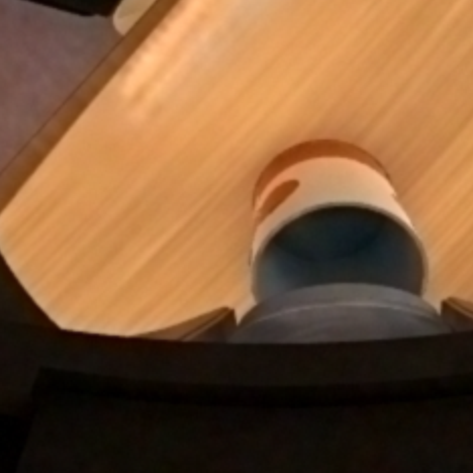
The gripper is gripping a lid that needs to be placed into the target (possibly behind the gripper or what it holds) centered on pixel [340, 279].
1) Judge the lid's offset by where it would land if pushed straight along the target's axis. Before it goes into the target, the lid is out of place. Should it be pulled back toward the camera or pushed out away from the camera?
Pushed out
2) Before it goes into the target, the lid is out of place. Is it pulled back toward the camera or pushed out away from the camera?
Pulled back
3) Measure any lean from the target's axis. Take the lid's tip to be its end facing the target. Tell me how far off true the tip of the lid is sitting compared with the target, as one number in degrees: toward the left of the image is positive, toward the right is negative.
-7°
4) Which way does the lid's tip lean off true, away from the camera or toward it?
Toward
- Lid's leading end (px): (339, 337)
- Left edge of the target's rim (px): (256, 292)
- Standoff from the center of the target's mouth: 36 mm
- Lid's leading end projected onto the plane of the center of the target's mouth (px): (325, 266)
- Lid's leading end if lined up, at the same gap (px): (357, 352)
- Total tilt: 27 degrees
